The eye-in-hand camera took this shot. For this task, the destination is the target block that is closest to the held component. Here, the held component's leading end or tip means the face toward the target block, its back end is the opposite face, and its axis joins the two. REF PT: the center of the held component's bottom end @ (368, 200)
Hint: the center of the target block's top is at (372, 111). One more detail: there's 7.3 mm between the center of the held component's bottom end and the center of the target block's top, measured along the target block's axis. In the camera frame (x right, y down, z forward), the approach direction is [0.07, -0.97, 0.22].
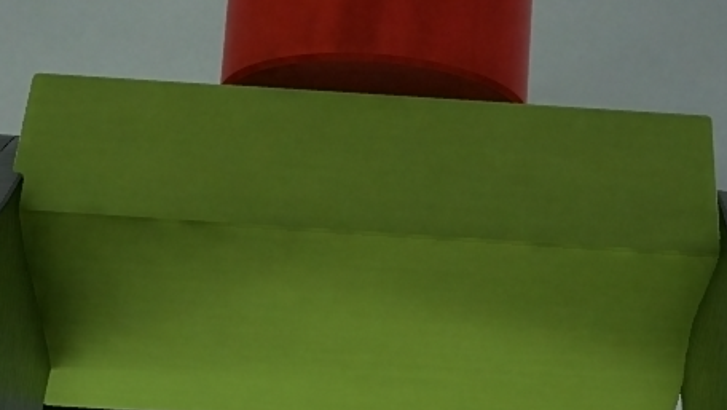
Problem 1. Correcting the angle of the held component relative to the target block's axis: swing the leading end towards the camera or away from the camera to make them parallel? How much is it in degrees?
Towards, 23°

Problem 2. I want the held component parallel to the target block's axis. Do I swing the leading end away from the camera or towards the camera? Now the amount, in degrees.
Towards, 23°

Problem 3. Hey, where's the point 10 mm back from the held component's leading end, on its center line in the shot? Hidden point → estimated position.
(360, 302)

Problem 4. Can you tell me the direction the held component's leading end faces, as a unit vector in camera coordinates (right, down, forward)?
[0.05, -0.81, 0.59]

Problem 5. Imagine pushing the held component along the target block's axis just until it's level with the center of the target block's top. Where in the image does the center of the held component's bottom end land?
(374, 112)
